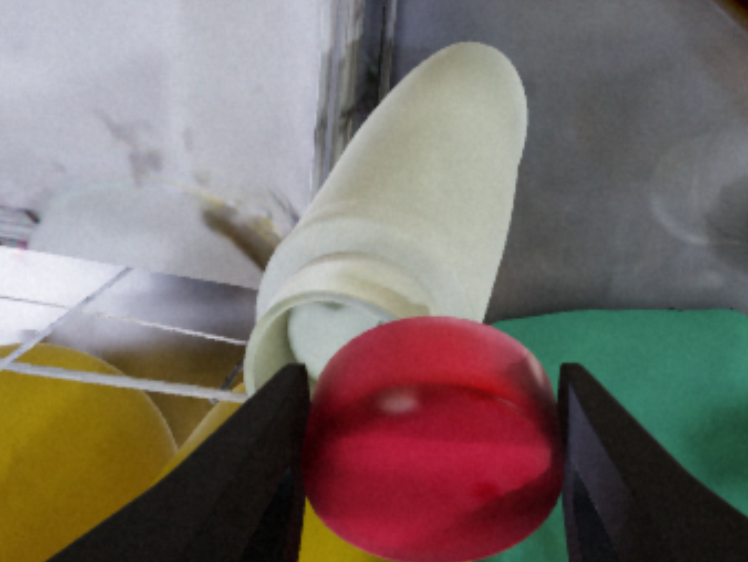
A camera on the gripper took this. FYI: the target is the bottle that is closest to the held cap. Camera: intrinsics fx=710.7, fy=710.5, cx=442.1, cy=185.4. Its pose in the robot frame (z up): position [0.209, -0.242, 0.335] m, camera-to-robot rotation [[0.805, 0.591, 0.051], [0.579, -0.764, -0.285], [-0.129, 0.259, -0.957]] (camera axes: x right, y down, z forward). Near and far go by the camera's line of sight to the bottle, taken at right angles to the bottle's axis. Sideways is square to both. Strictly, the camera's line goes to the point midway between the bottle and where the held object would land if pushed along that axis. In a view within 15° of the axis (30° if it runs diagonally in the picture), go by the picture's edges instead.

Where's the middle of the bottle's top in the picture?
[334, 380]

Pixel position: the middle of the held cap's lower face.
[433, 412]

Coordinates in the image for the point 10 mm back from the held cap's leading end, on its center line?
[433, 463]

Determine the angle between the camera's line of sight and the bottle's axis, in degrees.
34°

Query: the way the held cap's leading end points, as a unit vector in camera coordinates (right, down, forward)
[0.00, -0.45, 0.89]

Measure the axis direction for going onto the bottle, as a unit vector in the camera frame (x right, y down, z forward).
[0.13, -0.26, 0.96]

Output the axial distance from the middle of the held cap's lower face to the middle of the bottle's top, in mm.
7.0 mm

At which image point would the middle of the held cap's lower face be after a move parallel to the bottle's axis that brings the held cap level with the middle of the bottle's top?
[439, 388]

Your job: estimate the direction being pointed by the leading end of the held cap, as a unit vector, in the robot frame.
[-0.22, 0.09, -0.97]

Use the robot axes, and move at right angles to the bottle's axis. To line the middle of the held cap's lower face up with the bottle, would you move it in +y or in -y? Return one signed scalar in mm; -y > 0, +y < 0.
10.4

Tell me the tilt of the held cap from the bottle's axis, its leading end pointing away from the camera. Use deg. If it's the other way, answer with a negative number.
-9

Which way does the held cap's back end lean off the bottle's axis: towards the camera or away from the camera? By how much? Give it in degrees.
Away, 9°

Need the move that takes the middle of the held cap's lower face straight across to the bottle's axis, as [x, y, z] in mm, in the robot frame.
[-15.0, -10.4, 0.0]

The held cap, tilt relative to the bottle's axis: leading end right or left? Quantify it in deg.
Left, 11°

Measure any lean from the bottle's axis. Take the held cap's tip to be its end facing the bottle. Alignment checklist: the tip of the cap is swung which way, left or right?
left

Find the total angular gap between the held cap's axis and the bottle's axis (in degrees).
14°
